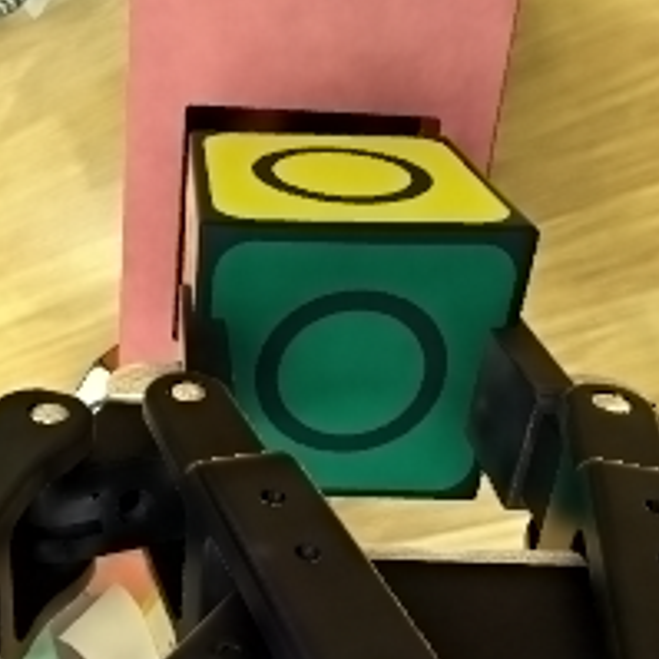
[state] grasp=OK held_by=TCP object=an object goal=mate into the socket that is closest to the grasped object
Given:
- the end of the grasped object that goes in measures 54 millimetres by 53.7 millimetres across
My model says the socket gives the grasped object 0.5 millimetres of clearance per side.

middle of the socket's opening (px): (300, 235)
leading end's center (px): (306, 252)
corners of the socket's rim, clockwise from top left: (184, 104), (442, 117), (405, 356), (171, 341)
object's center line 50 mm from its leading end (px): (345, 361)
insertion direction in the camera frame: [0.07, -0.36, 0.93]
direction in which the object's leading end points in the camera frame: [0.01, -0.48, 0.88]
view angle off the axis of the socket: 15°
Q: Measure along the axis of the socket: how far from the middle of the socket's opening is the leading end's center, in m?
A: Can't tell exactly when looking along the axis: about 0.0000 to 0.0140 m. A side view would settle it.
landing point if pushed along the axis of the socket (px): (304, 245)
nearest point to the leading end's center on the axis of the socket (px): (302, 241)
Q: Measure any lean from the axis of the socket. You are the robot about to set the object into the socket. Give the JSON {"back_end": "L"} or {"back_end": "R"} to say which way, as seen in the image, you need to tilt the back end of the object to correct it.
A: {"back_end": "L"}
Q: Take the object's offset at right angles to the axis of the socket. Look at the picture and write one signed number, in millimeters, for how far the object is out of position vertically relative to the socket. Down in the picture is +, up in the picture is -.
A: +2.3 mm
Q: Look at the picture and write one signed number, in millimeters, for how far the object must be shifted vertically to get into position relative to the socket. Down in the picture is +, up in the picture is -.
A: -2.3 mm
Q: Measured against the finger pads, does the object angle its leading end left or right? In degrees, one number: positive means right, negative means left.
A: 0
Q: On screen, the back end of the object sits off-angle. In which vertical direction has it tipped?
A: Down
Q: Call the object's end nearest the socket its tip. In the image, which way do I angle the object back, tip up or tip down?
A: Tip down
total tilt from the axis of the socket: 8°
